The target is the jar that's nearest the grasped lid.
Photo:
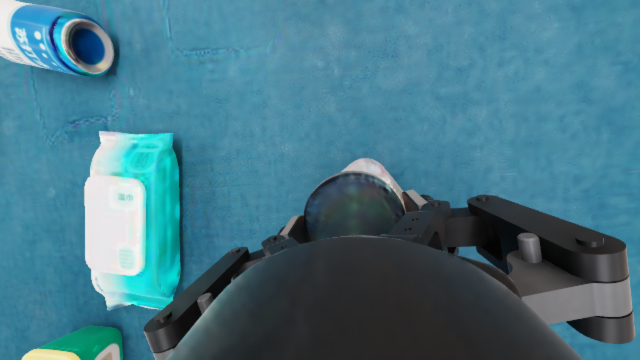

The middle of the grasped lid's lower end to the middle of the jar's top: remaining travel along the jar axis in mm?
Hard to tell when looking along the axis: about 15 to 36 mm. A look from the side would help.
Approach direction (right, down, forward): [0.13, -0.05, 0.99]
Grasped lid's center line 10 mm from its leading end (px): (354, 223)
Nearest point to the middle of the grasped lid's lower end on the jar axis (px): (363, 217)
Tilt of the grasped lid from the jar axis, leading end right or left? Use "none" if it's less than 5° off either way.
none
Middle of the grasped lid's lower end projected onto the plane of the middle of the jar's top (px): (354, 213)
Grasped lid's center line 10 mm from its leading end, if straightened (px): (354, 221)
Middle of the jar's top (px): (362, 212)
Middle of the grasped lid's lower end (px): (354, 218)
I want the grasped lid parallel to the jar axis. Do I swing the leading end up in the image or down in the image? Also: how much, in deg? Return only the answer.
8° down
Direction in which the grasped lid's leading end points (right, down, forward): [0.12, -0.19, 0.97]
